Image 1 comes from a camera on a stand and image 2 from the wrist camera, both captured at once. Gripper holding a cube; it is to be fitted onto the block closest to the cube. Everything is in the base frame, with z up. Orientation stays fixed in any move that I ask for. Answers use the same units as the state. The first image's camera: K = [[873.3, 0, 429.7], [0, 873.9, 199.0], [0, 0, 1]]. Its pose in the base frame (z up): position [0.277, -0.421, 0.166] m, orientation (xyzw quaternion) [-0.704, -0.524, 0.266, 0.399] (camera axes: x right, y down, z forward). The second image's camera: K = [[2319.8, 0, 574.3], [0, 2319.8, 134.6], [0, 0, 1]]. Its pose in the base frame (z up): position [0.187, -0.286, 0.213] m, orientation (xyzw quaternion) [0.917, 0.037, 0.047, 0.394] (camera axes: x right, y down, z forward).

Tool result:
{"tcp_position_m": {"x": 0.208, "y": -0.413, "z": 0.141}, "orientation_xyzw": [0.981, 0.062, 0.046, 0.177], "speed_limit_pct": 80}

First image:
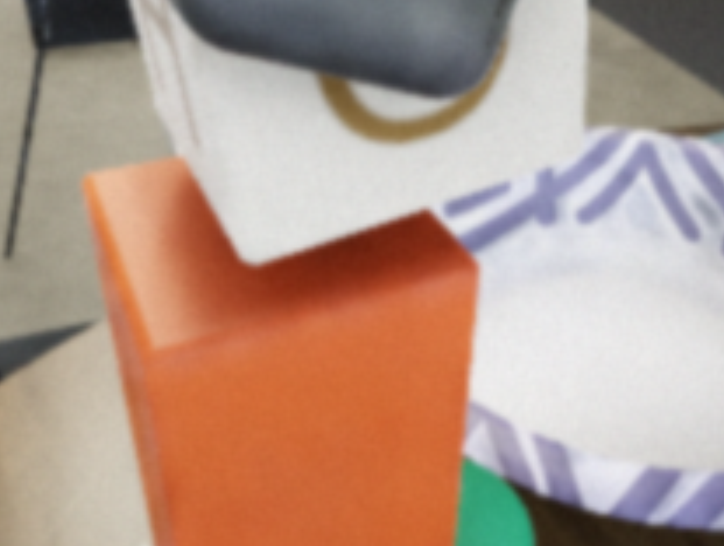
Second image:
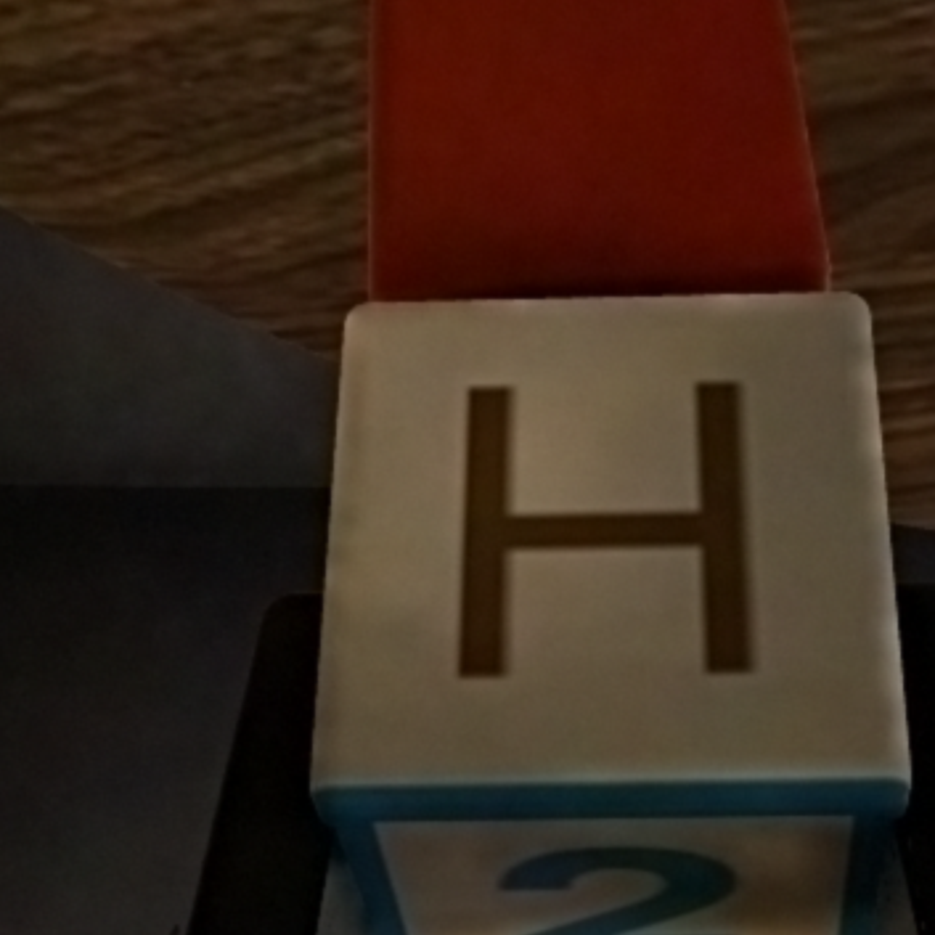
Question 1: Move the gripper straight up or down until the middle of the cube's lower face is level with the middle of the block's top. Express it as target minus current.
{"x": 0.000, "y": 0.000, "z": -0.006}

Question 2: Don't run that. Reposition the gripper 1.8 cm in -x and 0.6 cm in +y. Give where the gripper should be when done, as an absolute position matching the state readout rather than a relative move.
{"x": 0.190, "y": -0.407, "z": 0.141}

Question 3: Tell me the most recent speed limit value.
80%
